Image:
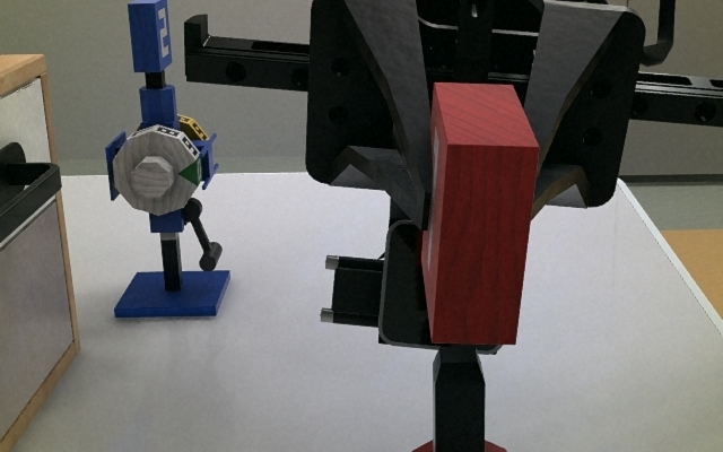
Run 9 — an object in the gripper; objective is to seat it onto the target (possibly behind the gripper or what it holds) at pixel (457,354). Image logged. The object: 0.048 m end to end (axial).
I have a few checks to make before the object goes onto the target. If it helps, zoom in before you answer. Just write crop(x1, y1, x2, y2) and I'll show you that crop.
crop(270, 142, 580, 452)
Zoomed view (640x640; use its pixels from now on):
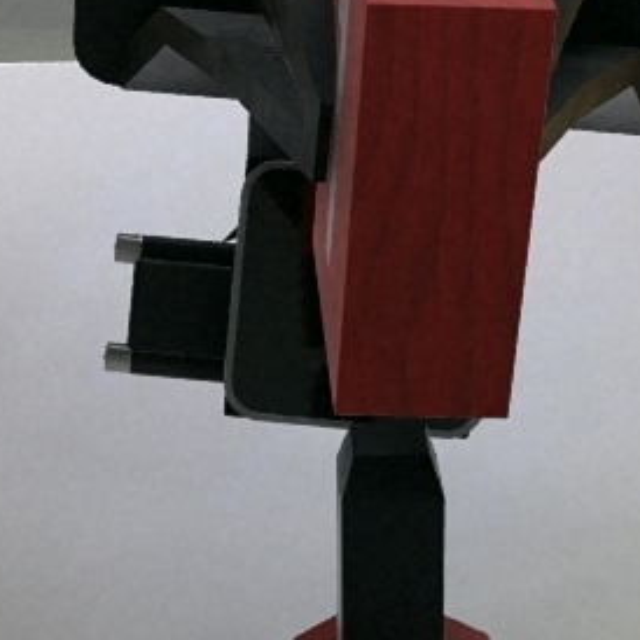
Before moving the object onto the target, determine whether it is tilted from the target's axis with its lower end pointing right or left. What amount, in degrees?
4° left
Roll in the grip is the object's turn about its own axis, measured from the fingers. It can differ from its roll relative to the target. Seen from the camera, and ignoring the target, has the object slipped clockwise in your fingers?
No
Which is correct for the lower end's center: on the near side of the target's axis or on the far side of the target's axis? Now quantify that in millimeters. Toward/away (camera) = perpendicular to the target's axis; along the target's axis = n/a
5.3 mm to the far side
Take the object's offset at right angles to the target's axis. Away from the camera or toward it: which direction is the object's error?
Away from the camera.
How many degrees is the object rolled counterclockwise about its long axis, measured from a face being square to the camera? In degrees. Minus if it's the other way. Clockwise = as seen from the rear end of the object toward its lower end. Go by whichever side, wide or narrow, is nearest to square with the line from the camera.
8
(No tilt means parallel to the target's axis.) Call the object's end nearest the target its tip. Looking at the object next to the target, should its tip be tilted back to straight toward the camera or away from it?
Its tip should be tilted back toward the camera.
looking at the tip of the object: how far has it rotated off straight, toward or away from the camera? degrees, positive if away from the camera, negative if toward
+7°
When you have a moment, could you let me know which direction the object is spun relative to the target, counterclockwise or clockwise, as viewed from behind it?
Counterclockwise
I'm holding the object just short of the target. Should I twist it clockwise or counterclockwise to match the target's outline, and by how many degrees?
Clockwise, 7 degrees.
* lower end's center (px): [403, 325]
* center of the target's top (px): [388, 438]
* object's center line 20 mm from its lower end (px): [418, 171]
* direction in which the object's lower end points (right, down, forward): [-0.04, 0.90, 0.44]
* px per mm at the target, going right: 8.6
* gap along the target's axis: 12.1 mm
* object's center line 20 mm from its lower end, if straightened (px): [404, 162]
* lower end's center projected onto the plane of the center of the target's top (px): [403, 419]
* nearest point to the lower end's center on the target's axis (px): [388, 342]
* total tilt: 9°
